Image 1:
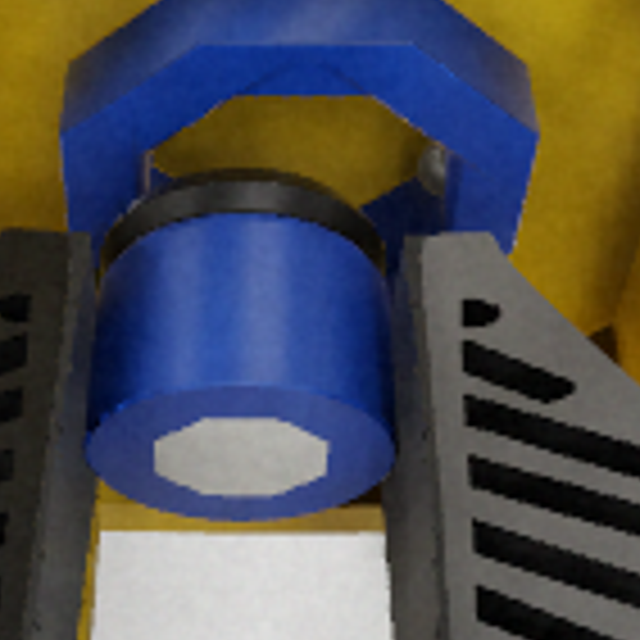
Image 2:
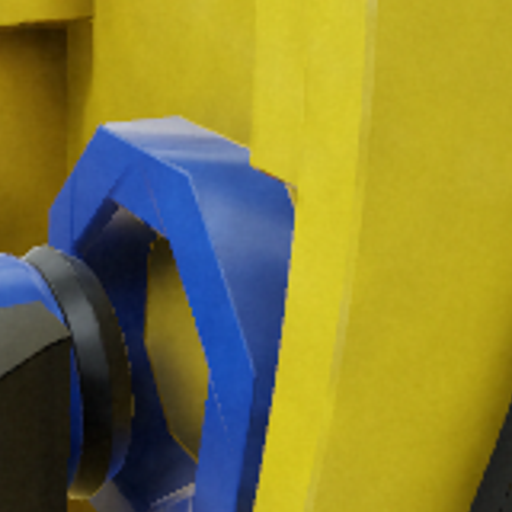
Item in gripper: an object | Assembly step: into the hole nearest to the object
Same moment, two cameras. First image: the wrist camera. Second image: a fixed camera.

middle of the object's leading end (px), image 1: (243, 240)
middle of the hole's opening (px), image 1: (295, 203)
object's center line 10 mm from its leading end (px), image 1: (242, 348)
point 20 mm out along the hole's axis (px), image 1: (301, 423)
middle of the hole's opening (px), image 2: (127, 360)
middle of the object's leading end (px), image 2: (85, 368)
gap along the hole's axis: 1.9 mm
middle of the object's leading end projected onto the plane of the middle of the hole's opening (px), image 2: (105, 364)
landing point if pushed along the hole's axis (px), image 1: (243, 221)
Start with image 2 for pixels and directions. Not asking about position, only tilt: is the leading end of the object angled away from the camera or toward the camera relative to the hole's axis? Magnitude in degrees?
1 degree toward
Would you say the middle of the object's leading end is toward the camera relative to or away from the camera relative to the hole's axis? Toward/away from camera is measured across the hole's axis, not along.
away
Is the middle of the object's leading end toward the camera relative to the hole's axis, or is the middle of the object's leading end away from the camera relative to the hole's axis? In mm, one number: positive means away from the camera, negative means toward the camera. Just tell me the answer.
4.6
